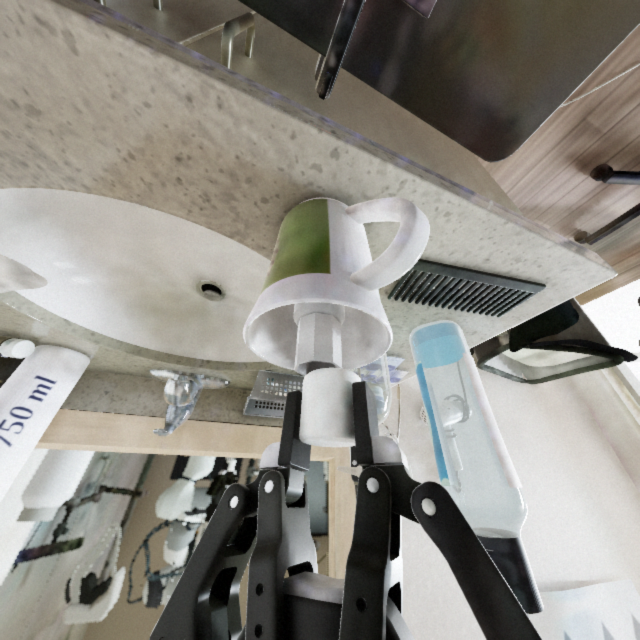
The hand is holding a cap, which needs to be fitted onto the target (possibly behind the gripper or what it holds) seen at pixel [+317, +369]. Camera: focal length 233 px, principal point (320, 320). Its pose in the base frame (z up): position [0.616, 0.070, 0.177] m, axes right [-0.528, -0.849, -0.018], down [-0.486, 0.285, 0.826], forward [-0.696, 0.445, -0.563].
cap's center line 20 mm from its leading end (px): (331, 413)
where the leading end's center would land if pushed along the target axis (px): (332, 372)
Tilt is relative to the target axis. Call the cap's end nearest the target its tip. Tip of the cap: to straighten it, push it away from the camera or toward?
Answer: Toward
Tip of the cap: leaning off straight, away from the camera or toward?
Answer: Away
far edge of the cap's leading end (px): (331, 389)
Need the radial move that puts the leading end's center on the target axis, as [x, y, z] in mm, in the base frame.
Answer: [7.9, 5.3, 0.0]
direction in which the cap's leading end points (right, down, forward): [0.04, -0.80, 0.60]
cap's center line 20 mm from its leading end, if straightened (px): (332, 414)
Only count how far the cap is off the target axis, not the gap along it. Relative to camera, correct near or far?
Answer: Near
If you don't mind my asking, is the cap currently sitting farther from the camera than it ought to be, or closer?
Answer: farther
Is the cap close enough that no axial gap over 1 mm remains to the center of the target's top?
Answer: no
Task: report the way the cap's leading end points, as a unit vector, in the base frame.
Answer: [-0.05, 0.01, -1.00]
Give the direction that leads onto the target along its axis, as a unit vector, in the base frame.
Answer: [0.00, 0.00, -1.00]
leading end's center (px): (332, 379)
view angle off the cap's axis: 67°
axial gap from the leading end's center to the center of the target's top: 4.2 mm
